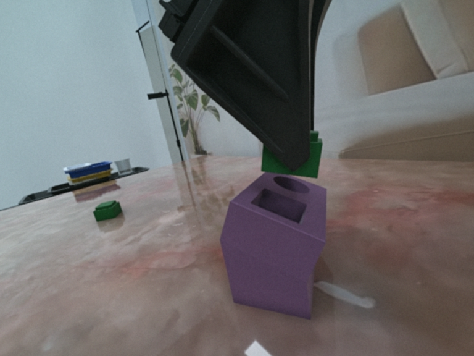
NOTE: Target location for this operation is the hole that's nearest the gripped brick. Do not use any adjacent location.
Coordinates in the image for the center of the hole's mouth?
(280, 203)
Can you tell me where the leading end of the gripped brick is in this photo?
(291, 169)
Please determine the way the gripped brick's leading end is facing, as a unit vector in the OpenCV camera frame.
[-0.04, 0.96, 0.27]
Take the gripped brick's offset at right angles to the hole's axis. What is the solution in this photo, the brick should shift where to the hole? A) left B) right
B
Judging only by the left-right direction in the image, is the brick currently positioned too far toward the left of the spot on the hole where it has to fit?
Yes
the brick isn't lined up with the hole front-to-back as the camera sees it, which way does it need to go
forward, toward the camera
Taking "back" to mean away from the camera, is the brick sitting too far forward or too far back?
too far back
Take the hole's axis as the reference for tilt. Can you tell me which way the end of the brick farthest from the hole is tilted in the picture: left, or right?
Left
